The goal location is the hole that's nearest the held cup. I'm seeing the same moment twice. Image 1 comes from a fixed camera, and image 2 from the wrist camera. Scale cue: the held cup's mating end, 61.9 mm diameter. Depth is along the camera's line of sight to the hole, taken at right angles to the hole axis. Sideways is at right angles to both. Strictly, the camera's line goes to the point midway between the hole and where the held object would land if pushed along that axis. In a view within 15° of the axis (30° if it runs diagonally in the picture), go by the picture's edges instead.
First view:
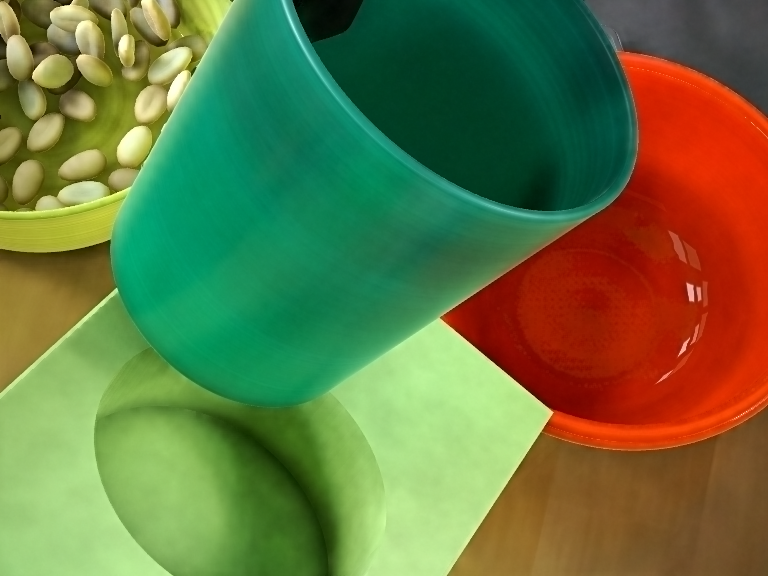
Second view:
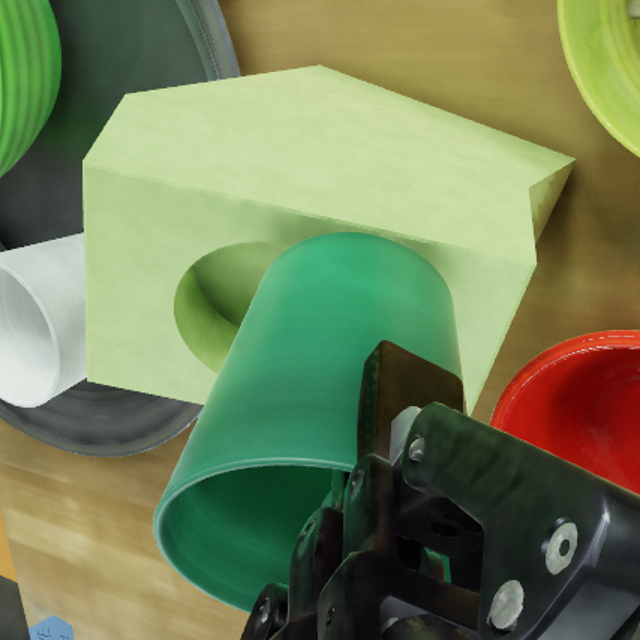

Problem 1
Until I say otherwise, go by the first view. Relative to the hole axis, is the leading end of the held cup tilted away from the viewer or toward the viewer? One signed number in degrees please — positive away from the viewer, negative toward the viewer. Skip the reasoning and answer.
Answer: 0

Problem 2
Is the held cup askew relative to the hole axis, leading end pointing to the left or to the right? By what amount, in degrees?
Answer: Left, 5°

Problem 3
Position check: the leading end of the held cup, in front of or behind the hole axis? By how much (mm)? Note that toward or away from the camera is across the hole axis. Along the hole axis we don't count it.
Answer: Behind, 25.6 mm

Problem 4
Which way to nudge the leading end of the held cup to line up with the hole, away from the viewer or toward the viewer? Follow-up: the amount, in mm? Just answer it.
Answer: Toward, 25.6 mm

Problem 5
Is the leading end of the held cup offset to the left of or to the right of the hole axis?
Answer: Left
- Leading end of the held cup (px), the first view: (232, 290)
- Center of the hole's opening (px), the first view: (245, 467)
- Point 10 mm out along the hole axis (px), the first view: (267, 440)
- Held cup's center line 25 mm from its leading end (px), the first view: (295, 221)
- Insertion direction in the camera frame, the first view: [-0.47, 0.59, 0.66]
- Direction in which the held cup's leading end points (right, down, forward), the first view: [-0.54, 0.53, 0.66]
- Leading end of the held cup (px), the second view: (356, 303)
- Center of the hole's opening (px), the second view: (271, 323)
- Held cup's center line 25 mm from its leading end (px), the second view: (346, 367)
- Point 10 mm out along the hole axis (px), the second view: (266, 344)
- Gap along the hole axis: 11.9 mm
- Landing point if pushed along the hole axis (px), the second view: (360, 278)
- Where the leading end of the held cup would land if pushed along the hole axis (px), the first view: (208, 324)
